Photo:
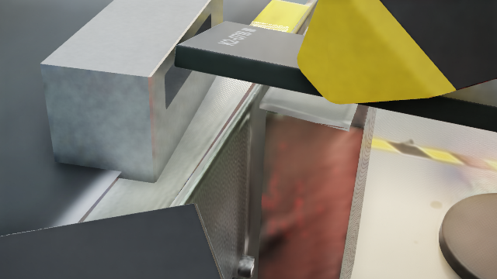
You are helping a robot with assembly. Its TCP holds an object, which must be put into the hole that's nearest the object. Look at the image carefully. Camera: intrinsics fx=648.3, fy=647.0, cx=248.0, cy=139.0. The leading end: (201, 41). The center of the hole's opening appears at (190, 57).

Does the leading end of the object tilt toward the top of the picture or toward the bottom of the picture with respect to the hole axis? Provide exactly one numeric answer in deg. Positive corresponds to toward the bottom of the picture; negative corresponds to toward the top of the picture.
-4
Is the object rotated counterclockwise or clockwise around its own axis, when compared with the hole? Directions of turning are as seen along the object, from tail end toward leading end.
Clockwise
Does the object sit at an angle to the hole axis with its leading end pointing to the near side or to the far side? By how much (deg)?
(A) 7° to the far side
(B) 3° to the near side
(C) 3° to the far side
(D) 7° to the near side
C
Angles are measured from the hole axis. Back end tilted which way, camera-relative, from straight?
Toward the camera.
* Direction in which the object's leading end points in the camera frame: [-0.96, -0.21, 0.20]
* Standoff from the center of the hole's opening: 3.1 mm
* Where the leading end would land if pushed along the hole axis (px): (191, 40)
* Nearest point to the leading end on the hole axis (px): (200, 58)
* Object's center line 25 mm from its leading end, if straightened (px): (284, 50)
